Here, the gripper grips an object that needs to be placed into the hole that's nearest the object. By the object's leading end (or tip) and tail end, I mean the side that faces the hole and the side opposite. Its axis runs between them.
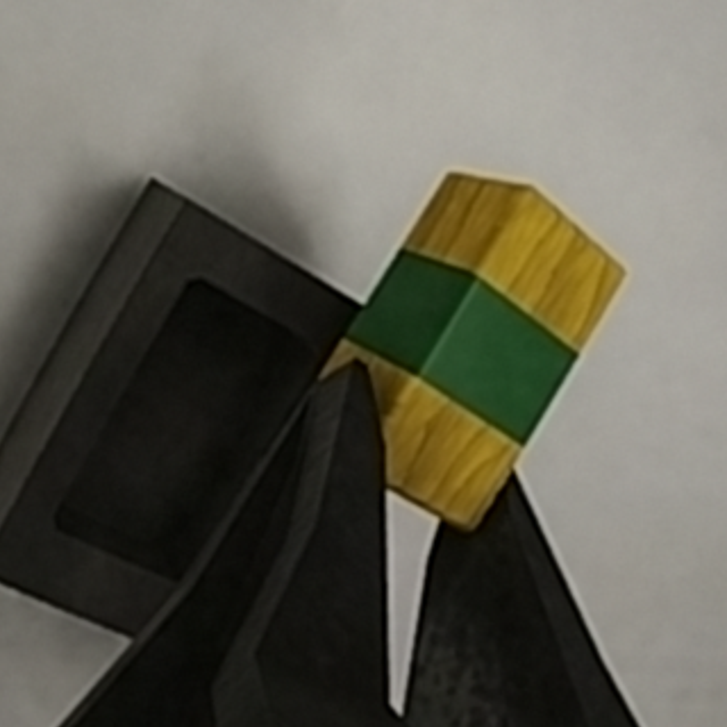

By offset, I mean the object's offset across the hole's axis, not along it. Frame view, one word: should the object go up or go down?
down

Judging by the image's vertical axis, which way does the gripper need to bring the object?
Down

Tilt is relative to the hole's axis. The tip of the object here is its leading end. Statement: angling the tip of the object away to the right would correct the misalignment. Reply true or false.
true

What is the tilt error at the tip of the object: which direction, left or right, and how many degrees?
Left, 5°

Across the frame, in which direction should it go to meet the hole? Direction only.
left

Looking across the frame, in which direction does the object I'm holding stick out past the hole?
To the right.

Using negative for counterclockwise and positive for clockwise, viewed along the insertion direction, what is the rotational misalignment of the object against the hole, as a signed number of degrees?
+3°
